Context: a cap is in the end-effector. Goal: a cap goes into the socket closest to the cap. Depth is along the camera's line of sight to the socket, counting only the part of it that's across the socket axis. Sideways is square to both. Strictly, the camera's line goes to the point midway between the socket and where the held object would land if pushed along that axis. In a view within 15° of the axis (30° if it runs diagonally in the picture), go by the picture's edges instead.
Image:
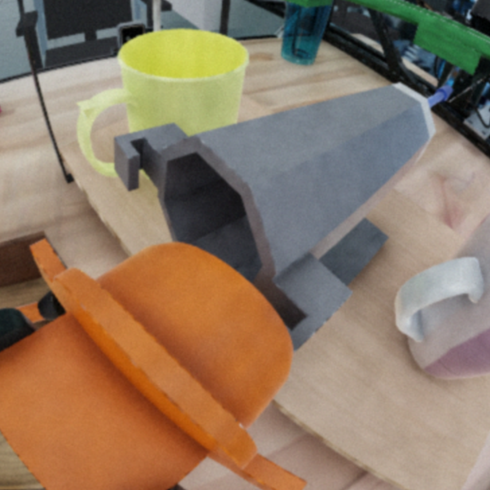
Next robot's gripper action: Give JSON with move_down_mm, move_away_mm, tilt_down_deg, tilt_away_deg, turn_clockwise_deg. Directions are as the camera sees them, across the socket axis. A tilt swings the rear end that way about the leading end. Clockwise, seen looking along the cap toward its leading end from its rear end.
{"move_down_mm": -19.0, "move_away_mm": 13.7, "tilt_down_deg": -10, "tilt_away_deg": 5, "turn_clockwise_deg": 0}
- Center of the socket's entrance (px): [203, 228]
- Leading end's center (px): [215, 314]
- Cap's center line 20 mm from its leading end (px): [140, 379]
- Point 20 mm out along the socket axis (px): [136, 257]
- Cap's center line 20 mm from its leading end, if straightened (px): [127, 363]
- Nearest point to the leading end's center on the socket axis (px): [155, 249]
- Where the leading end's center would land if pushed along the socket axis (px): [267, 280]
